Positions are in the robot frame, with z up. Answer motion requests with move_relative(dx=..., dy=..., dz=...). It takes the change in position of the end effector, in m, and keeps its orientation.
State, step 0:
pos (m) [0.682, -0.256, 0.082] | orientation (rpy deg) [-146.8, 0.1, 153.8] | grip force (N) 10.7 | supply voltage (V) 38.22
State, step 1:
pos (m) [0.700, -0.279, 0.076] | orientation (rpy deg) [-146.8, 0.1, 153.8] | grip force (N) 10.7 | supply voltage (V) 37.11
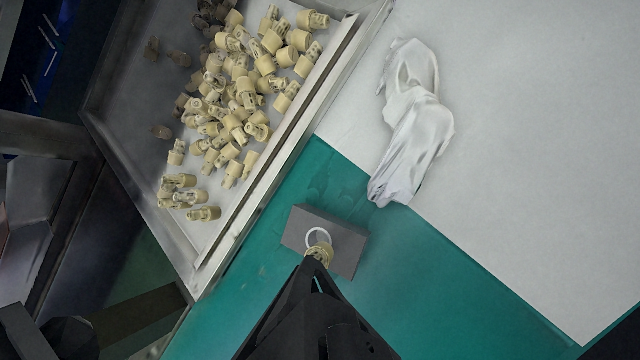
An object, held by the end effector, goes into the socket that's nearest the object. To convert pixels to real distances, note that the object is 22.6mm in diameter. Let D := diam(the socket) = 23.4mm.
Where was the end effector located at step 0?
[0.682, -0.256, 0.082]

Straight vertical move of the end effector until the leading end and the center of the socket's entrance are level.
move_relative(dx=0.000, dy=0.000, dz=-0.012)
